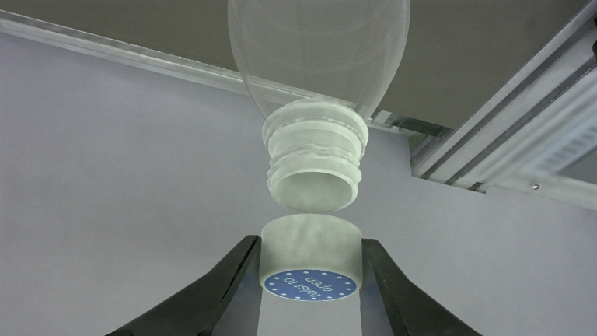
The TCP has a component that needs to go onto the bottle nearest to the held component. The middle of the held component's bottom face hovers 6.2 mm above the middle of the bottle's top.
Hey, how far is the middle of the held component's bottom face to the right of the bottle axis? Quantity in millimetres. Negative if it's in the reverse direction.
0

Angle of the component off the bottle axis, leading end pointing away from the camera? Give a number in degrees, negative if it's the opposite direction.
-1

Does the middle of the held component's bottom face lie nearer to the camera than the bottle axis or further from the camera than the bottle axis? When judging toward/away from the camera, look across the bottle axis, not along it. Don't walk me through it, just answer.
Further

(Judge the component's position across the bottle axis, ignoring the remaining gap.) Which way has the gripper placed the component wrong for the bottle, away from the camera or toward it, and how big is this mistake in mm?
Away from the camera, 15 mm.
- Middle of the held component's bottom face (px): (311, 236)
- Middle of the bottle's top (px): (313, 193)
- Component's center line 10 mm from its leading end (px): (310, 268)
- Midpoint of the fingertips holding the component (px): (311, 233)
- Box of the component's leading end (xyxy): [261, 213, 362, 256]
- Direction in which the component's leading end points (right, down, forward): [0.04, -0.84, 0.54]
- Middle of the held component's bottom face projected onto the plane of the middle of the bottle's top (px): (312, 218)
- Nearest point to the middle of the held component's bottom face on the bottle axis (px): (313, 213)
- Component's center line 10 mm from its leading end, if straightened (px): (310, 267)
